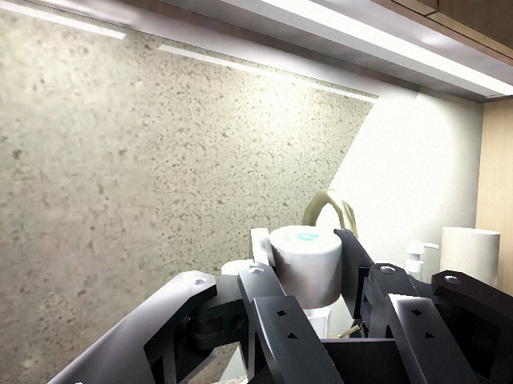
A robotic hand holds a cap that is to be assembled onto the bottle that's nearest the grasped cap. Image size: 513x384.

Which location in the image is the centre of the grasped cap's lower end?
[301, 288]
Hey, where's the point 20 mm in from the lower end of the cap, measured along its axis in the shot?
[304, 245]
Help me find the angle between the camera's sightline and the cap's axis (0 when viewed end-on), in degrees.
60°
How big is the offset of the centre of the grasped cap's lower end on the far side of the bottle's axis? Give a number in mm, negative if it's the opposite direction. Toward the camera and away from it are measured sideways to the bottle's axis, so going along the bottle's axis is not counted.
-0.5
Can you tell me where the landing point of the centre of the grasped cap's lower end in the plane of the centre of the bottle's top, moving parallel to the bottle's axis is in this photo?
[300, 308]
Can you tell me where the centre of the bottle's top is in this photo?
[299, 307]
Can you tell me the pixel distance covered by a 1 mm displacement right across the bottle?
2.4
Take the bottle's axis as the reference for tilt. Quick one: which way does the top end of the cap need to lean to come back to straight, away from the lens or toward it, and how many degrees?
Away from the lens, 15°
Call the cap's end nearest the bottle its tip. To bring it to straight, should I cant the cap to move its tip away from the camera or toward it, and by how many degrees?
Tip toward the camera, 15°
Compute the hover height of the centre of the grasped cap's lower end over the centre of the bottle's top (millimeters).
8.5 mm
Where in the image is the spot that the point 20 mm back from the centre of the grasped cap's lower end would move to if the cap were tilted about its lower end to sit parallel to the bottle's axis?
[304, 241]
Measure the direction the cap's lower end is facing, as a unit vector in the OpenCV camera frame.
[-0.03, 0.96, 0.27]
